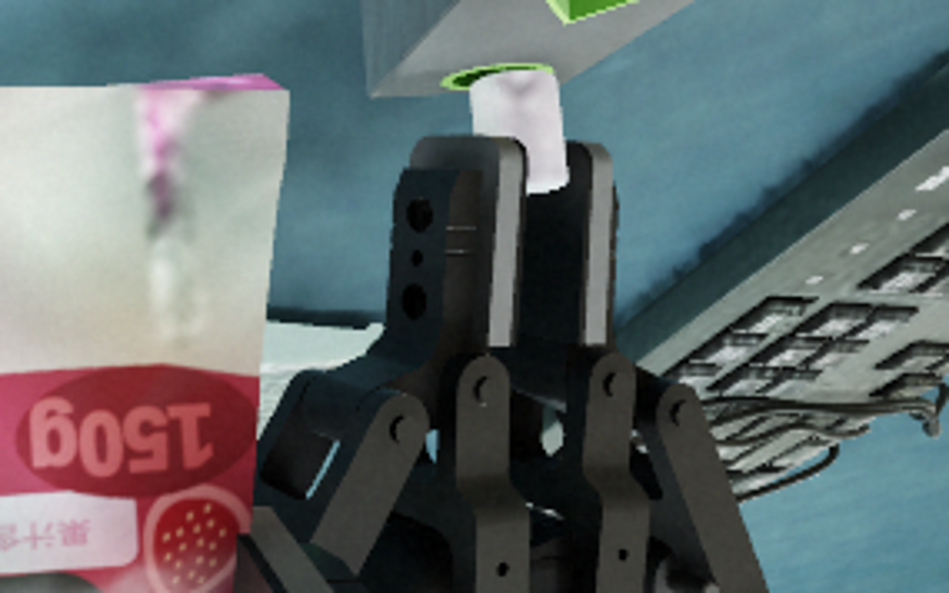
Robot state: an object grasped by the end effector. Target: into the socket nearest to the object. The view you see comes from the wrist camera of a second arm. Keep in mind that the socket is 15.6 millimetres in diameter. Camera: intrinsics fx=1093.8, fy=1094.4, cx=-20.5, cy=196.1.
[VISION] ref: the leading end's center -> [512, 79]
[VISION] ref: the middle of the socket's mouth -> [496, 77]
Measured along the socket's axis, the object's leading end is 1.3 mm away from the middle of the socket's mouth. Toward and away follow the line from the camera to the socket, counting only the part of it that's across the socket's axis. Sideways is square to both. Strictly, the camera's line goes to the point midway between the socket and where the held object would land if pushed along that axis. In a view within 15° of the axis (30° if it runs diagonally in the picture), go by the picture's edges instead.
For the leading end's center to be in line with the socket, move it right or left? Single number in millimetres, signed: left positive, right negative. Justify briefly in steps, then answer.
Leading end at [512, 79], socket at [496, 77]
Gap along the axis ≈ 1.3 mm
Pushed straight in, it lands at [511, 72]
Its miss has a component of 15.8 px right
Scale that way ≈ 5.81 px/mm
Offset = 15.8 / 5.81 = 2.7 mm
=> 2.7

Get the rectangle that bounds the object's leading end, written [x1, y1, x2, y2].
[469, 67, 556, 89]

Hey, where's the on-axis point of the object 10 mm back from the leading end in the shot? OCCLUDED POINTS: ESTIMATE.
[517, 130]

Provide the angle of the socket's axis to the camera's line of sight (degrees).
77

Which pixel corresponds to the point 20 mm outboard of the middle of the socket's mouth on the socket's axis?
[505, 179]

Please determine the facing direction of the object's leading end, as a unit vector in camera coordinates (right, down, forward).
[-0.02, -0.98, 0.18]
